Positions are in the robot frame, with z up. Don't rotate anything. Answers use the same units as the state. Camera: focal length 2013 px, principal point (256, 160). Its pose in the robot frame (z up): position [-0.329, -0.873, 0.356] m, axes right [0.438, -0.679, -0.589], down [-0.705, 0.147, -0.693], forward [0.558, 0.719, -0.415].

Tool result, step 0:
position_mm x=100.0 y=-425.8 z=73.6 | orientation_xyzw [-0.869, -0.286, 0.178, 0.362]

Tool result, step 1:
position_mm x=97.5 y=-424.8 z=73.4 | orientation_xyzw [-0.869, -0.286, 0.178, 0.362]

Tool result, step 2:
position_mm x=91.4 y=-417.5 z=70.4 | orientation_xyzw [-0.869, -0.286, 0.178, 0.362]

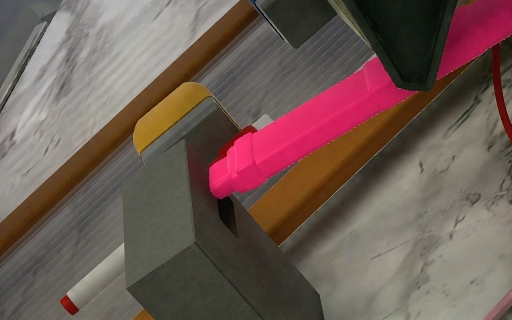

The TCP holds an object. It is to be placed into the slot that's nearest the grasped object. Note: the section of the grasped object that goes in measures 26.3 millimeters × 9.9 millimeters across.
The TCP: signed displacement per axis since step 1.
x=-6.1 y=7.3 z=-3.0
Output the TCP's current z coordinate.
70.4
